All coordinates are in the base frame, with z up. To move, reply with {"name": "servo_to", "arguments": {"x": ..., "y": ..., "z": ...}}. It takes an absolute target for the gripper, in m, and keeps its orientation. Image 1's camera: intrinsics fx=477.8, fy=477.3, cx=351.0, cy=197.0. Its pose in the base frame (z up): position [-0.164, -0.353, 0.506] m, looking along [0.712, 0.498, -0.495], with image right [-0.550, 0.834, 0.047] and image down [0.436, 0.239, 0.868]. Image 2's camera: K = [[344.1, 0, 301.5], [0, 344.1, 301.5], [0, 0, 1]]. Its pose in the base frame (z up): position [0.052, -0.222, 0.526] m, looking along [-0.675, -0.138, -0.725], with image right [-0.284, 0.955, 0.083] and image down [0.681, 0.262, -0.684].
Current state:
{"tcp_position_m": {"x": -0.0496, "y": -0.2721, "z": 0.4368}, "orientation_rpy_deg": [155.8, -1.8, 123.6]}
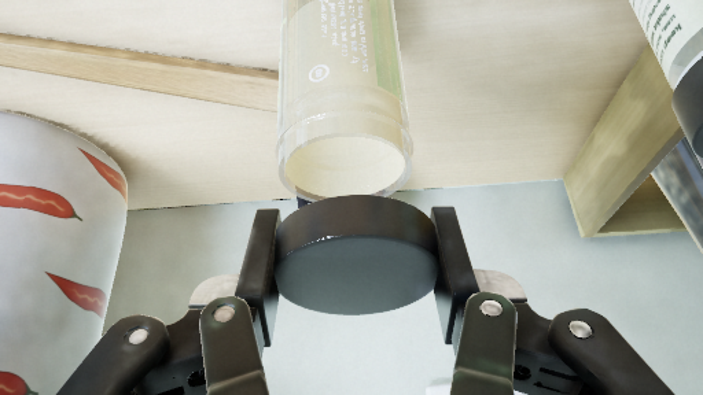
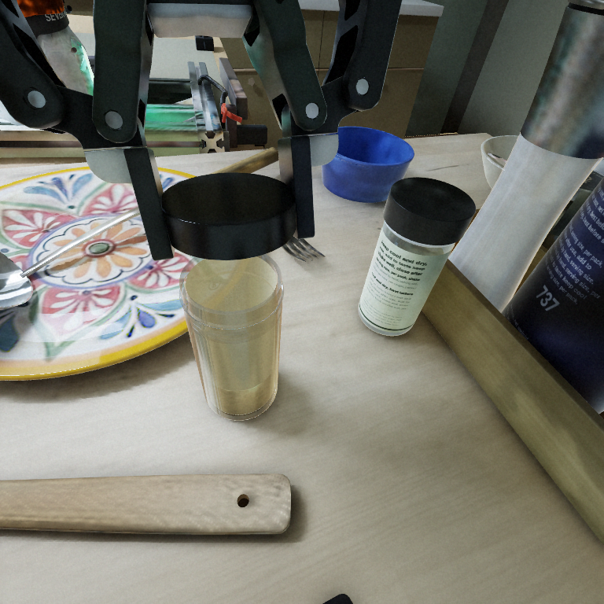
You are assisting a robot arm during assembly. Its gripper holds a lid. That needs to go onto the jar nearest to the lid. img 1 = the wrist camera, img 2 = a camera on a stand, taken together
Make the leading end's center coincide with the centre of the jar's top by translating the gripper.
{"name": "servo_to", "arguments": {"x": -0.0480, "y": -0.2735, "z": 0.4104}}

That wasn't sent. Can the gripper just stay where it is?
{"name": "servo_to", "arguments": {"x": -0.0496, "y": -0.2721, "z": 0.4368}}
